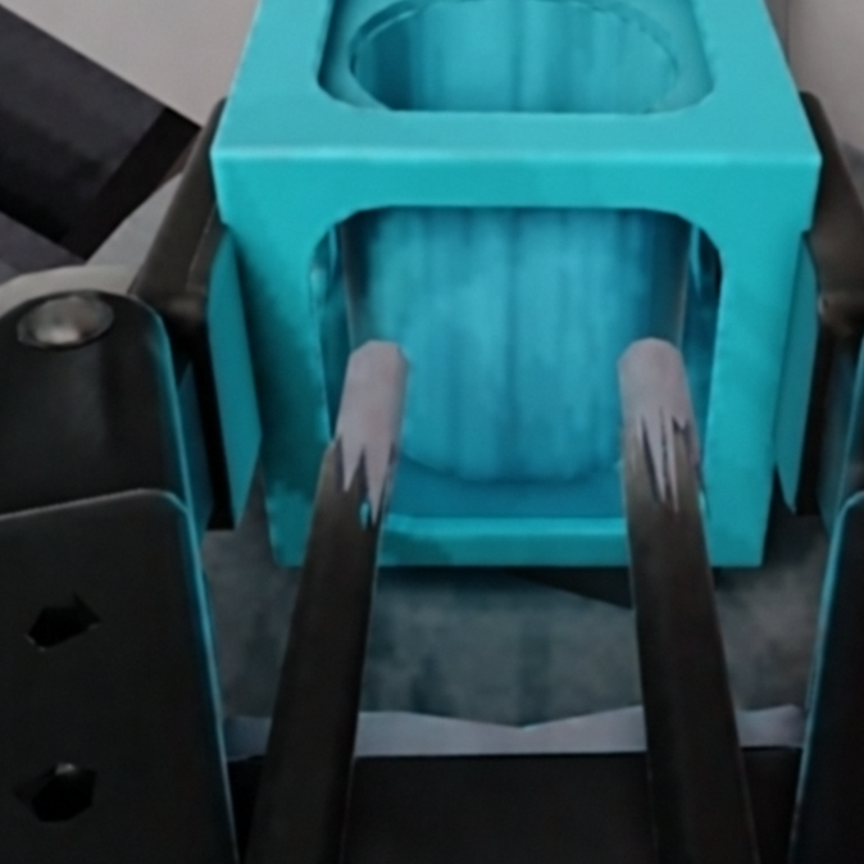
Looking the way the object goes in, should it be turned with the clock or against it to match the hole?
With it
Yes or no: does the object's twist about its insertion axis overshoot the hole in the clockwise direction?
No
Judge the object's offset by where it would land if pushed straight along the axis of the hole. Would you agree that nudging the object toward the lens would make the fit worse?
Yes
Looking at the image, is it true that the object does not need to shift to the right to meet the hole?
No
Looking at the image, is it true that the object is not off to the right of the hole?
Yes
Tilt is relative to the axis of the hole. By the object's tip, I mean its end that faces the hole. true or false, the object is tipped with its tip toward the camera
true
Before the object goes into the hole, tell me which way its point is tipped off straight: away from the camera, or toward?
Toward
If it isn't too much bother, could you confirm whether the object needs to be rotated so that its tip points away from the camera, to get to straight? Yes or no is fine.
Yes
